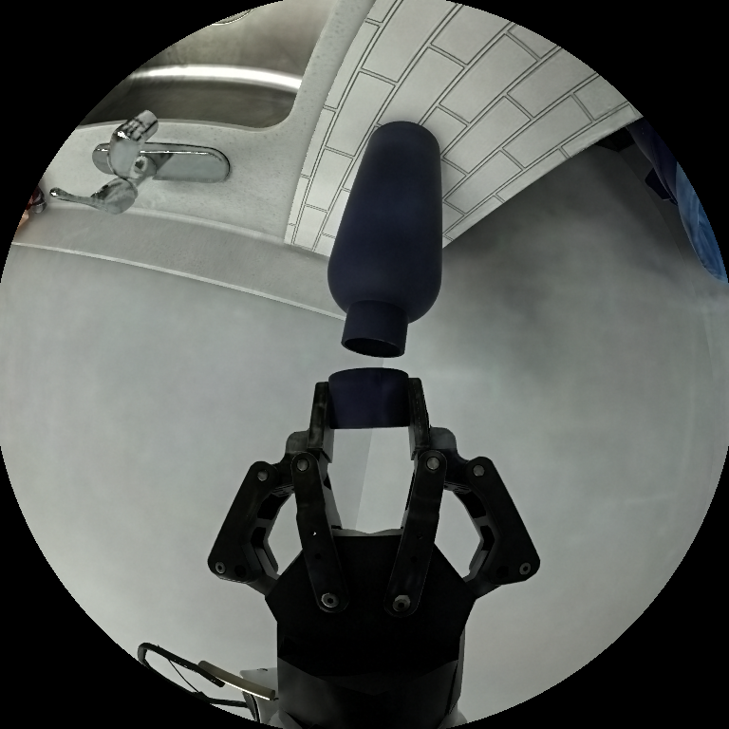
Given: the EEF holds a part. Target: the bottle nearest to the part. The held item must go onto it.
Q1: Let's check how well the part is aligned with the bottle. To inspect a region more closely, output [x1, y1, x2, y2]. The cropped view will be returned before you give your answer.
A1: [300, 300, 440, 440]
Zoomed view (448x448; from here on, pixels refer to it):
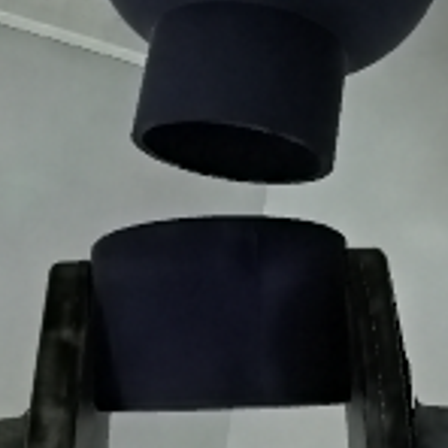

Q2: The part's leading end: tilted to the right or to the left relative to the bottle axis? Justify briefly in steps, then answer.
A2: Leading end at (218, 244)
20 mm back along its center line: (222, 364)
If it were straight, that would be at (199, 363)
The difference has a component of 23.4 px to the right
At about 6.14 px/mm, that's 23.4 / 6.14 = 3.8 mm
Its back end leans asin(3.8 / 20) = 11° that way, so its leading end points to the left
Answer: left

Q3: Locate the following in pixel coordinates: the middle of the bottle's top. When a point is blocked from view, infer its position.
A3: (231, 154)

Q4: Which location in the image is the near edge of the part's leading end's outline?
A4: (222, 213)

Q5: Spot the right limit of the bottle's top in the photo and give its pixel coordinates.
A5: (333, 171)

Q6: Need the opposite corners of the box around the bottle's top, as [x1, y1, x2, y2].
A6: [130, 118, 333, 184]

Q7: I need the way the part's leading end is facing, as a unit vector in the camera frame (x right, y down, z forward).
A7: [-0.03, -0.97, 0.26]

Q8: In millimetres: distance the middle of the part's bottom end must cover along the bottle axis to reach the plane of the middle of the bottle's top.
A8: 17.4 mm

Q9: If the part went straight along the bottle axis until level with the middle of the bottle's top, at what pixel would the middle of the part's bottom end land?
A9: (234, 145)
